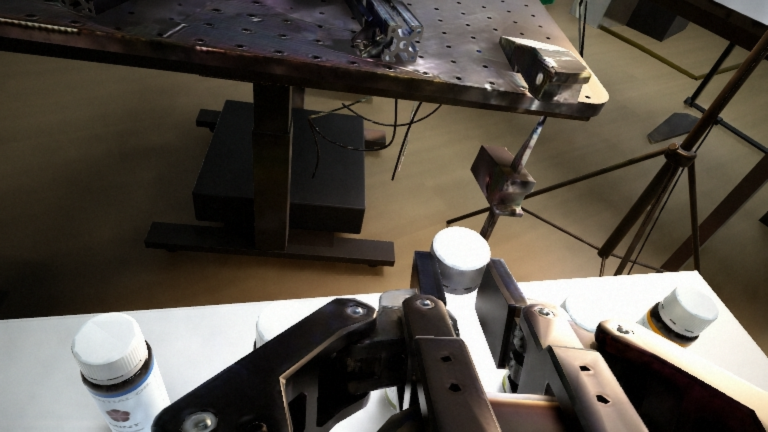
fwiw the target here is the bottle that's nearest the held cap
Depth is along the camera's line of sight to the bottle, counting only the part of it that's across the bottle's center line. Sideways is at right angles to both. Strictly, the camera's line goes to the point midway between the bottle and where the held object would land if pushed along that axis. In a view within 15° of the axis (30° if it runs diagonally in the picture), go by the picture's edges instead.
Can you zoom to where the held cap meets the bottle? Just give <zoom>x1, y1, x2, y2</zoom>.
<zoom>370, 210, 510, 350</zoom>
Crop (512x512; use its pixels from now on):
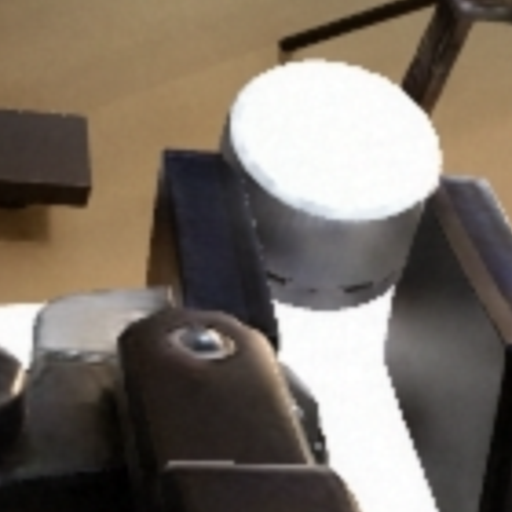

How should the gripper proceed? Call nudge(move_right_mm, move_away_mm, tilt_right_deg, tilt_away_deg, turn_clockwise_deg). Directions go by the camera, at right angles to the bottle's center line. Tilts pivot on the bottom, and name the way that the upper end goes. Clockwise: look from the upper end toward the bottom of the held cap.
nudge(3.0, 2.2, 4, 2, 0)

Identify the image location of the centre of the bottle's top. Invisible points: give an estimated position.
(254, 409)

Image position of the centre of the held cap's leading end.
(307, 225)

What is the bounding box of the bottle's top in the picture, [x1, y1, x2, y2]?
[187, 350, 320, 471]

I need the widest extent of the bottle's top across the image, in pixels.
141

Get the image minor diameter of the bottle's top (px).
112

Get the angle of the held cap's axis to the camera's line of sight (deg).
40

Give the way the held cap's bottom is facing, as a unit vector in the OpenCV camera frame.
[-0.09, 0.70, 0.71]

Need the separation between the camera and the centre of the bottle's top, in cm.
20.5 cm

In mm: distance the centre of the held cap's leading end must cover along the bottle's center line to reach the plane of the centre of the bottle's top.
34.8 mm

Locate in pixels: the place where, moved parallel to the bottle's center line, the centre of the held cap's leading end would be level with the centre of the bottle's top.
(224, 411)

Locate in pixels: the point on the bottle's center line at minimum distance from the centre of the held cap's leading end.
(340, 223)
